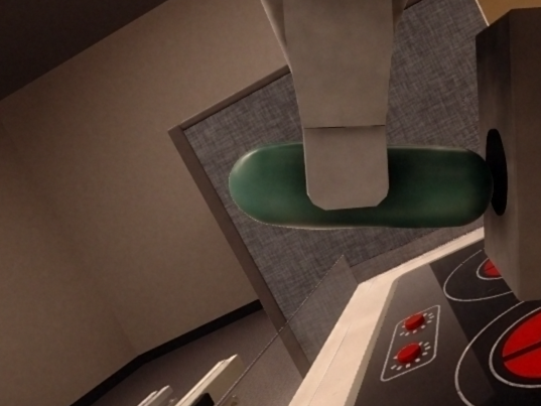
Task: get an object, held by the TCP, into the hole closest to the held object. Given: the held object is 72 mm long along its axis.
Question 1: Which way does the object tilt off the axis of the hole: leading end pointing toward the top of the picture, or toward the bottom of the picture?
Down

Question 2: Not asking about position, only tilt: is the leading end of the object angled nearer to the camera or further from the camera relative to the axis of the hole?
Further

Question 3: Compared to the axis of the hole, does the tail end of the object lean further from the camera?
No
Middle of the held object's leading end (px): (491, 186)
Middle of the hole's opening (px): (495, 170)
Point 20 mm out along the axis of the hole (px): (425, 176)
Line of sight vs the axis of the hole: 77 deg
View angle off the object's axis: 71 deg
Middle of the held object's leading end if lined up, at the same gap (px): (491, 171)
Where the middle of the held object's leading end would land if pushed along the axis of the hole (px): (495, 186)
